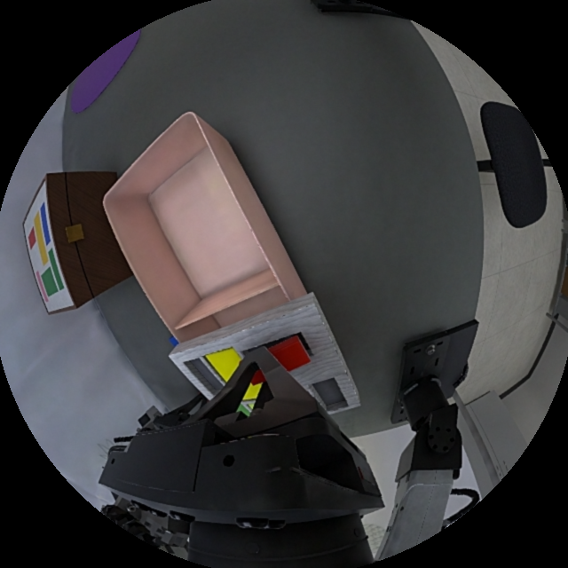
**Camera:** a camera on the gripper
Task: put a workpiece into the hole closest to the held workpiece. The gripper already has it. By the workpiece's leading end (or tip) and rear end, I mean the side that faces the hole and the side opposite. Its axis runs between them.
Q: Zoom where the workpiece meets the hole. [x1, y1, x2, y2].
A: [210, 280, 360, 430]
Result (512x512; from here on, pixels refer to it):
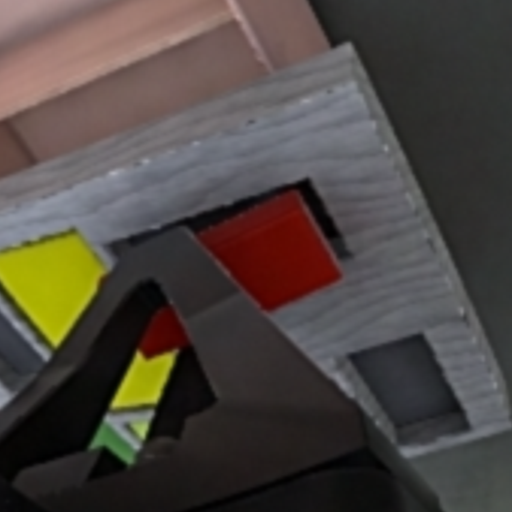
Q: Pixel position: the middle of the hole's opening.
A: (224, 254)
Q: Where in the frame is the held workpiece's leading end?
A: (217, 269)
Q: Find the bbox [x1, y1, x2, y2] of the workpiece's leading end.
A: [97, 186, 337, 339]
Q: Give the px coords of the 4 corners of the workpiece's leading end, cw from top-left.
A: (97, 275), (295, 186), (337, 258), (148, 339)
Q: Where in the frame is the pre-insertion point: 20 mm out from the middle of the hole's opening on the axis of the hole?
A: (211, 326)
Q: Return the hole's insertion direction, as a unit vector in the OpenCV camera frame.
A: [0.09, -0.37, 0.92]
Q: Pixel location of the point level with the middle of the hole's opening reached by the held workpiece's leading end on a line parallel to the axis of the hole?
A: (220, 252)
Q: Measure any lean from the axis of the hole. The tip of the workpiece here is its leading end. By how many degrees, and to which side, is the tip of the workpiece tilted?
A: 8° to the left
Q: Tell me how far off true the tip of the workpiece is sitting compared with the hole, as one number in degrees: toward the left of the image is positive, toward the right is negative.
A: 8°
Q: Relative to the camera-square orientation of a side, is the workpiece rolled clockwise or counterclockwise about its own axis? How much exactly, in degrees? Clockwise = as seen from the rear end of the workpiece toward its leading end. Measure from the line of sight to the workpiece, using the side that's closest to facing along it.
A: Counterclockwise, 27°
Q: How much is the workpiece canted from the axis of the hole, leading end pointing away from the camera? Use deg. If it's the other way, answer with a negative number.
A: 9
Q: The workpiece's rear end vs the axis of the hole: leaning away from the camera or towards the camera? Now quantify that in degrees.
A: Towards, 9°
